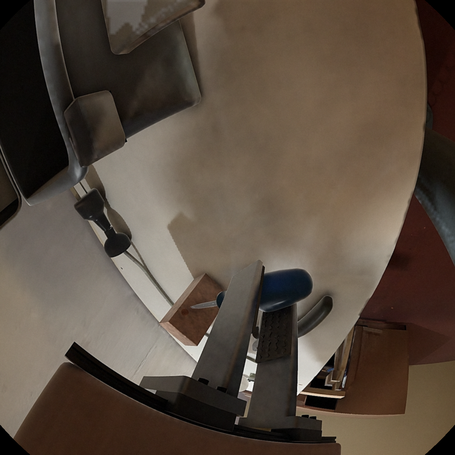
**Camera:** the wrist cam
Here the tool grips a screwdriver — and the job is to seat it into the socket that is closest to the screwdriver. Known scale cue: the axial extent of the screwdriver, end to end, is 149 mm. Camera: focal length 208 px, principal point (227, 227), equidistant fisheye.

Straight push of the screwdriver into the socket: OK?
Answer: No. Tilt the screwdriver's tail end 3 degrees toward the top of the picture and 3 degrees away from the viewer, pivoting on its leading end. Shift the screwdriver 3.2 mm toward the bottom of the picture and 9.0 mm toward the viewer. Then slide it straight in.
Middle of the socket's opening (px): (185, 312)
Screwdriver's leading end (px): (191, 307)
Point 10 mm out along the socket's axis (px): (189, 311)
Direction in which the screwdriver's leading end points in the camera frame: [-0.57, 0.39, 0.72]
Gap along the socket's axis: 1.1 mm
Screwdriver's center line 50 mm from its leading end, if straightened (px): (216, 299)
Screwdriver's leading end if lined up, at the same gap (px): (185, 312)
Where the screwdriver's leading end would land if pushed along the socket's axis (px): (191, 307)
